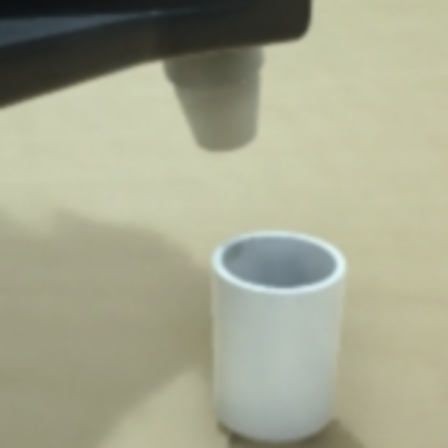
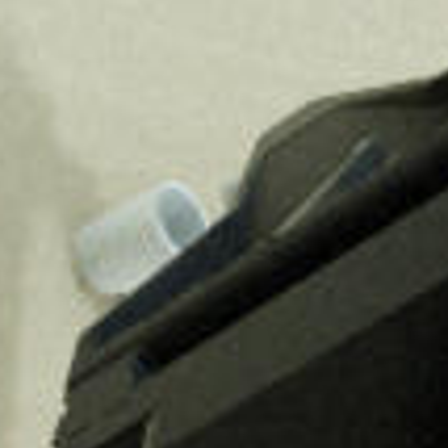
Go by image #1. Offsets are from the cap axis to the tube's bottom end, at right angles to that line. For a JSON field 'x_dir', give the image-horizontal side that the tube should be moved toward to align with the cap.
right
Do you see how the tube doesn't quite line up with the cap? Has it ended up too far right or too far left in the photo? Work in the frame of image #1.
It's ended up too far left.
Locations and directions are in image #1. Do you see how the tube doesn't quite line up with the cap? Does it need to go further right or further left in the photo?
It needs to go further right.
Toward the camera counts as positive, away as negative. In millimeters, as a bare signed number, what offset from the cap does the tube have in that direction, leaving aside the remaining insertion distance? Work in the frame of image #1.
3
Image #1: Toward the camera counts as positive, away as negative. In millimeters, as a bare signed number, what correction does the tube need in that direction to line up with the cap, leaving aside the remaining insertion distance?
-3
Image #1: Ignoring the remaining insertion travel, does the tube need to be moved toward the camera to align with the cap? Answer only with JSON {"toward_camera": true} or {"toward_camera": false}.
{"toward_camera": false}
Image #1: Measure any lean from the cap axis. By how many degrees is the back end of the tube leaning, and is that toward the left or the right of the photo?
9°, toward the left.
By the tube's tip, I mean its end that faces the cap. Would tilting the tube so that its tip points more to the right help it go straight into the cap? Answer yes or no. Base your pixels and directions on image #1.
no
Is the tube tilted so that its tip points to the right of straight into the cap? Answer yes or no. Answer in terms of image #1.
yes
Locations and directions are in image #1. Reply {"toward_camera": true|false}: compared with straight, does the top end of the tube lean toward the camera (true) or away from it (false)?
{"toward_camera": true}
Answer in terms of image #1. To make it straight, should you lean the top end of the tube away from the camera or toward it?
away
